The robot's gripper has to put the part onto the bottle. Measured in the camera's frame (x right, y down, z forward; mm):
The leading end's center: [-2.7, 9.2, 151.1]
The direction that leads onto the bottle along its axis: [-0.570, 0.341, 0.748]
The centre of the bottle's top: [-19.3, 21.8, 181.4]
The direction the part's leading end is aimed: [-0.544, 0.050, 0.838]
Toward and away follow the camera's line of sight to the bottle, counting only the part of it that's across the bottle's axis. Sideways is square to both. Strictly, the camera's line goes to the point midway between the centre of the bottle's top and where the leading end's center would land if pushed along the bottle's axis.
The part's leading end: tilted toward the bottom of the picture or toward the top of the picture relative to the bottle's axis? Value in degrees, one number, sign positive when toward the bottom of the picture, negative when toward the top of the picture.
-14

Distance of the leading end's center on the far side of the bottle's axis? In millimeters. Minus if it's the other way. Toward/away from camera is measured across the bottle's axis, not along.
-4.7

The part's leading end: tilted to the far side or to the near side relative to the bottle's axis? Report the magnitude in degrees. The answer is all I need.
10° to the far side
